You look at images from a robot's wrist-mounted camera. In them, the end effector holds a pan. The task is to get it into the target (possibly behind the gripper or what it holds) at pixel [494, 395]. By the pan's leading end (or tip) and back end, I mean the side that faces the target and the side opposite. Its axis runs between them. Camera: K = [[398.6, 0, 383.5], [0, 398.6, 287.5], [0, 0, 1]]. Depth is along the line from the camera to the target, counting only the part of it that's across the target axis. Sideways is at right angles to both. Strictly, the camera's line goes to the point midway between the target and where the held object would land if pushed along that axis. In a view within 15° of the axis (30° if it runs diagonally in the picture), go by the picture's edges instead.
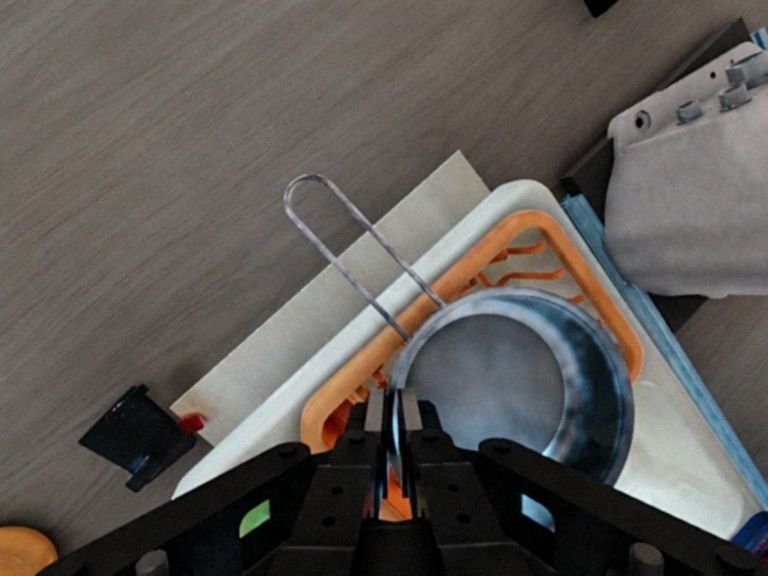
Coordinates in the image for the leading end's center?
[485, 396]
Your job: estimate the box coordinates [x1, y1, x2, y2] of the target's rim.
[308, 214, 644, 567]
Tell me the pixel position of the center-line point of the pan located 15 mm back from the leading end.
[498, 405]
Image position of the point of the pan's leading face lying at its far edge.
[558, 450]
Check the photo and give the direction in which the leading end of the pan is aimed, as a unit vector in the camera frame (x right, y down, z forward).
[-0.11, 0.02, 0.99]
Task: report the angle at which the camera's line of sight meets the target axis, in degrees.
36°
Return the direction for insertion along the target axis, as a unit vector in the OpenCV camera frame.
[-0.24, -0.11, 0.96]
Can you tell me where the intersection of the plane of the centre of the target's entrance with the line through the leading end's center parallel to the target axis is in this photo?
[475, 388]
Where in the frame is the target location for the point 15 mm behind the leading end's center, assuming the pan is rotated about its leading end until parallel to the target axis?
[503, 410]
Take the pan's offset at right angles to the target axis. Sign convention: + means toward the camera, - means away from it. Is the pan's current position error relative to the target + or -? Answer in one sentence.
The error is +.
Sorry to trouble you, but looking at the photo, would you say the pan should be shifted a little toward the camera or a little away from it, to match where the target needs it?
away
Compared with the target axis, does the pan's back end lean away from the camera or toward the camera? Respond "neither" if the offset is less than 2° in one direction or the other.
Toward
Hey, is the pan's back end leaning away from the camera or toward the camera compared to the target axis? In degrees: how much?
Toward, 11°
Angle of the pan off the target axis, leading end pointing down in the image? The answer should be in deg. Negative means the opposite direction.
+1
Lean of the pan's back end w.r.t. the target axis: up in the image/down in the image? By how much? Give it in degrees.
Up, 1°
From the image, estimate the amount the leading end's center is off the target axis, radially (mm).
11 mm
